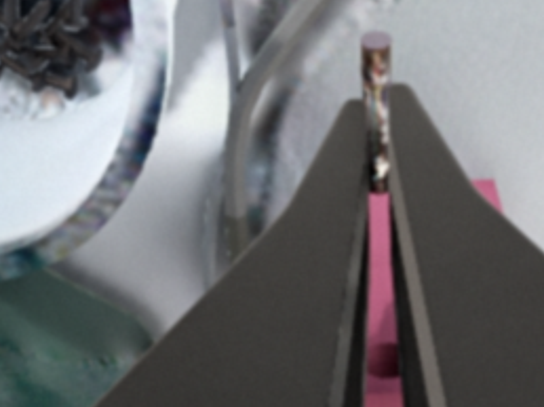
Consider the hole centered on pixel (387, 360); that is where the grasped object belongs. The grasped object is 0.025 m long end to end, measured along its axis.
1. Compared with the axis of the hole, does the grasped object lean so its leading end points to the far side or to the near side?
Far side

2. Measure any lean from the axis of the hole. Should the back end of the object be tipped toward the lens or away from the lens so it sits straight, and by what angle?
Away from the lens, 9°

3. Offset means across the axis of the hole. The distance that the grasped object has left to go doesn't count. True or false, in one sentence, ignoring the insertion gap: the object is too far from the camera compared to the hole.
True, it is too far from the camera.

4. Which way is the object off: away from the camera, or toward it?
away
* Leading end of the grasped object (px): (379, 185)
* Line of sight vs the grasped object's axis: 51°
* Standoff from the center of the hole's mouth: 29 mm
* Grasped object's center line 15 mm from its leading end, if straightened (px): (375, 95)
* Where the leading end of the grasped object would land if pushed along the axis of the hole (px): (385, 328)
